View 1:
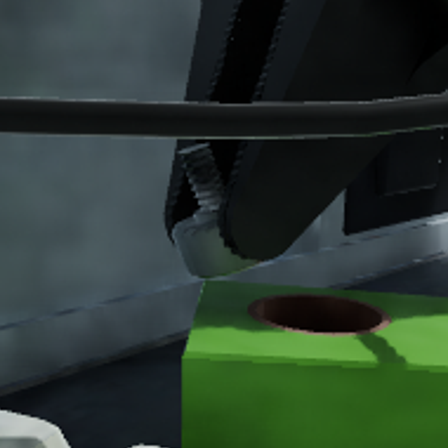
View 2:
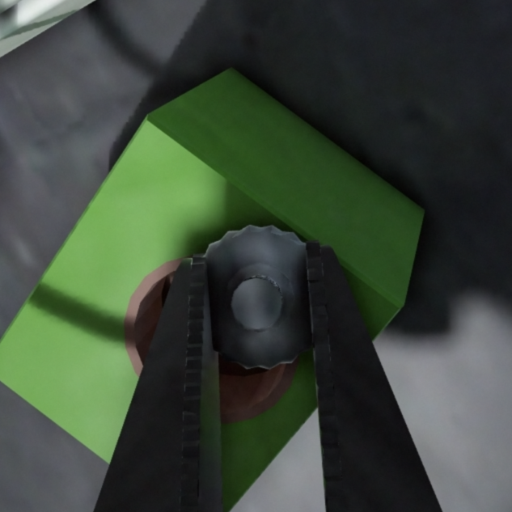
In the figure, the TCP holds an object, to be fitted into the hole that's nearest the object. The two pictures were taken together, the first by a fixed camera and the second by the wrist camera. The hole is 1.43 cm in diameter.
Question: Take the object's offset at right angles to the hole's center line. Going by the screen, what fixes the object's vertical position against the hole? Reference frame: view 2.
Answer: Bring it lower

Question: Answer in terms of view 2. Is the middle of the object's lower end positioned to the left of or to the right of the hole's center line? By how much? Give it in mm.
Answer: right, 6.0 mm

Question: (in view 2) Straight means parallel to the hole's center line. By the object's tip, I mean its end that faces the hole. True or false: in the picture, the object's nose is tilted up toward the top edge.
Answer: False

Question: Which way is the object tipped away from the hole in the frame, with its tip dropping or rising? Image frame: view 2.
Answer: dropping

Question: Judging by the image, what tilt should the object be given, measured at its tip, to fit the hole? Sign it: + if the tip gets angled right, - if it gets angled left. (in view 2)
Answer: 11°

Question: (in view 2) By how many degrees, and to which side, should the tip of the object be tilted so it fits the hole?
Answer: 11° to the right
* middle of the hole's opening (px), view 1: (320, 313)
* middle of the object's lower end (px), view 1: (237, 260)
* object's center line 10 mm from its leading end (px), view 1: (203, 173)
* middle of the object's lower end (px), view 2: (261, 293)
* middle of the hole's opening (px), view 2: (209, 341)
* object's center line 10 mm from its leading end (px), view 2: (257, 300)
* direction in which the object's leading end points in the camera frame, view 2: [0.03, 0.07, 1.00]
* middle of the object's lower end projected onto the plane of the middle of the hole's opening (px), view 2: (275, 270)
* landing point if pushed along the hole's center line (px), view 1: (236, 305)

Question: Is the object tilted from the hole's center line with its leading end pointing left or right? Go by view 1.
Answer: right

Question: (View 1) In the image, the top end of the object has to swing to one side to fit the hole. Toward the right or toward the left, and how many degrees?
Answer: Toward the right, 22°

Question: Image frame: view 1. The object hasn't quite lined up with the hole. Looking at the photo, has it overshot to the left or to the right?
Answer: It has overshot to the left.

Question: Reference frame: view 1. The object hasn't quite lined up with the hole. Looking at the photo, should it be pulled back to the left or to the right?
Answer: It should be pulled back to the right.
